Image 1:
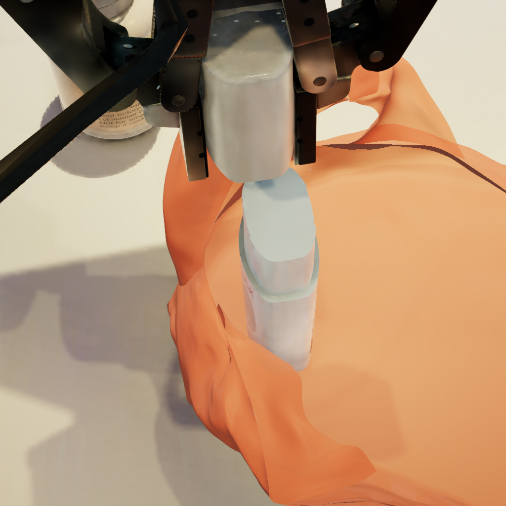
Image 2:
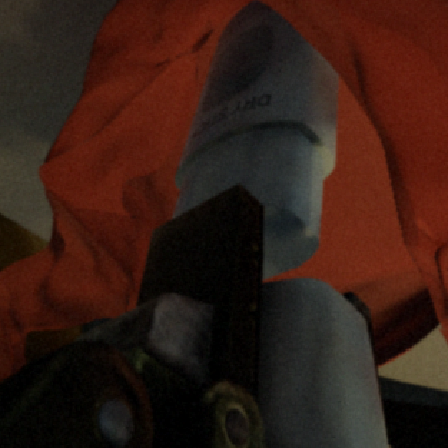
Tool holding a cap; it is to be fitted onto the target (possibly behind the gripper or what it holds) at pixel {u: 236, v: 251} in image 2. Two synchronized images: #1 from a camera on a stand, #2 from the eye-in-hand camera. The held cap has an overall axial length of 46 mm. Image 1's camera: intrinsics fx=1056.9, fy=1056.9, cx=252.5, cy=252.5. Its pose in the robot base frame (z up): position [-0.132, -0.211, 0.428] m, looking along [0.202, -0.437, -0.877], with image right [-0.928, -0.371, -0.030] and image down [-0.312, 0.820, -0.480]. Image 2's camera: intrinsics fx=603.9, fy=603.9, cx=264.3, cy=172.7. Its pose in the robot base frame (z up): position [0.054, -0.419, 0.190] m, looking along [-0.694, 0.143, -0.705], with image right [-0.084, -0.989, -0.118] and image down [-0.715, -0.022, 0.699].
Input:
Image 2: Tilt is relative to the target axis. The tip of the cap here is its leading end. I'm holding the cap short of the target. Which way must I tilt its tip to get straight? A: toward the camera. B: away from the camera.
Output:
A
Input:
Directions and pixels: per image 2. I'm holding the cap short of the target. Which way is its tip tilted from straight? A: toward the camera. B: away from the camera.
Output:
B
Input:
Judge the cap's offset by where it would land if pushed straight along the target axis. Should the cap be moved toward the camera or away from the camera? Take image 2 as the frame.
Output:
away from the camera
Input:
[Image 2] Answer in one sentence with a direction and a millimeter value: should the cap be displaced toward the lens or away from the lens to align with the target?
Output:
It should be displaced 15 mm away from the lens.
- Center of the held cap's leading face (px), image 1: x=248, y=132
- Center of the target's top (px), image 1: x=278, y=212
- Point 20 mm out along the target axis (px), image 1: x=277, y=182
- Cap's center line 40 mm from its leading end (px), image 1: x=242, y=41
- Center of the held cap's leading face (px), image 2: x=242, y=347
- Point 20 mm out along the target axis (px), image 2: x=222, y=325
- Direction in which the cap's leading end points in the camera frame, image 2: [-0.02, -0.64, 0.76]
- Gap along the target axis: 32 mm
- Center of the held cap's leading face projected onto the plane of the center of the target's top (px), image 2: x=263, y=214
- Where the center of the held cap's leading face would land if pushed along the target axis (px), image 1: x=251, y=183
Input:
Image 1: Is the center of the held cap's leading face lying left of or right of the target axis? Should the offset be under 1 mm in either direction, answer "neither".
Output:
Left
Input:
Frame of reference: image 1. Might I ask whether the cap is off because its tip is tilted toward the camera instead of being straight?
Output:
Yes
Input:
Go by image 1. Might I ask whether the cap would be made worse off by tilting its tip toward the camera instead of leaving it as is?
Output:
Yes
